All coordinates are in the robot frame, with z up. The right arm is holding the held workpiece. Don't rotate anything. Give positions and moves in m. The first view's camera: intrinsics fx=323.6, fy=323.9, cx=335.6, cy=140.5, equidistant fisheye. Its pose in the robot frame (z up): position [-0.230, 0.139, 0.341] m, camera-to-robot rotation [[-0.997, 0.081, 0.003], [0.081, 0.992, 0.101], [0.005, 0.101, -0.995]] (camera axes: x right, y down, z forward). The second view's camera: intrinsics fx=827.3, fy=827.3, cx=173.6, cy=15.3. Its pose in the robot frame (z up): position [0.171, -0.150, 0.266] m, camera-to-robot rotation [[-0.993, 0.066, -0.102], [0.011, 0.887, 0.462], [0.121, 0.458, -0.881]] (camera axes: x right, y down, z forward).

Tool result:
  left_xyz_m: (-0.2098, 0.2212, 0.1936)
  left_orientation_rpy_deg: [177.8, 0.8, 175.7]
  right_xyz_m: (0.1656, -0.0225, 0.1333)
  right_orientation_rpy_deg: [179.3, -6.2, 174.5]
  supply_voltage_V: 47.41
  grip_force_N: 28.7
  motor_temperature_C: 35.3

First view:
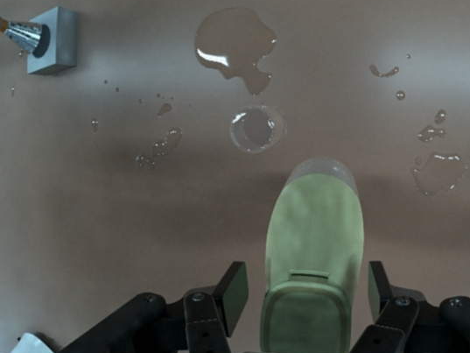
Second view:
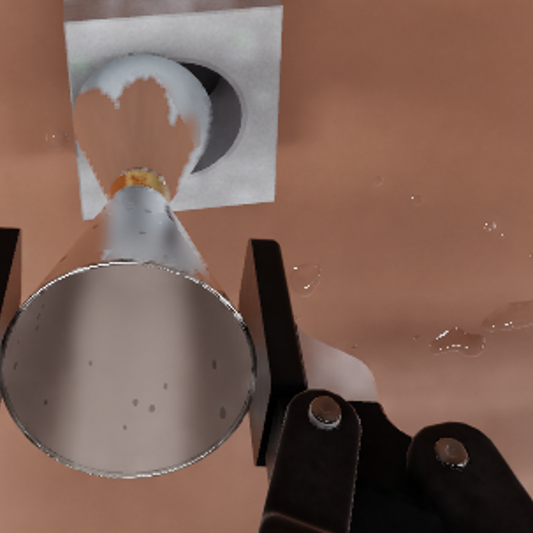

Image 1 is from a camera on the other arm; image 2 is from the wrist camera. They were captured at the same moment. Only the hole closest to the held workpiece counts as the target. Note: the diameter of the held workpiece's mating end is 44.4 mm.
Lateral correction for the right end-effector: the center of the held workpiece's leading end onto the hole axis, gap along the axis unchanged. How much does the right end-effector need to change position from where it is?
(-0.0104, 0.0057, 0.0000)
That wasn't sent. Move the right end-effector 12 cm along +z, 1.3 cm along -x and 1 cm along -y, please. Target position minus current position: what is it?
(-0.0130, -0.0100, 0.1200)
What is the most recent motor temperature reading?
35.3 C
